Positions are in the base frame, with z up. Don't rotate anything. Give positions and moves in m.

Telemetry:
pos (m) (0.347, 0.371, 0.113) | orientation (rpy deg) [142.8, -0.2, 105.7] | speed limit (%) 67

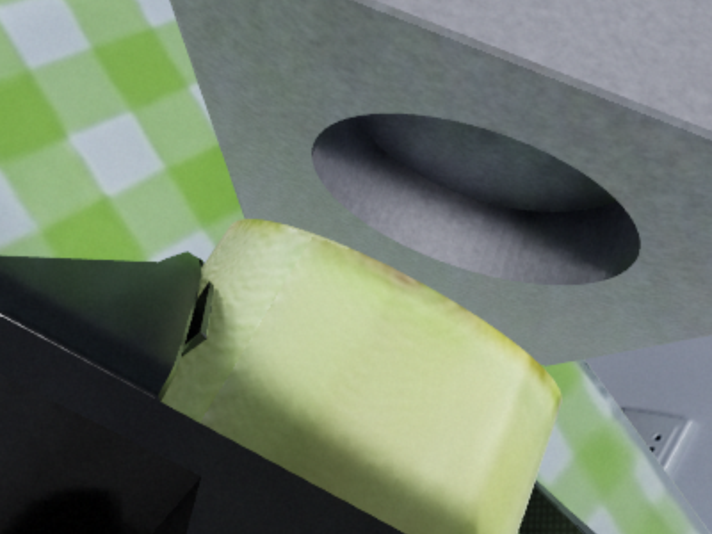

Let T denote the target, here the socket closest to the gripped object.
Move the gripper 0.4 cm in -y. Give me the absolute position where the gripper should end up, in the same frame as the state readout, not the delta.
(0.347, 0.367, 0.113)
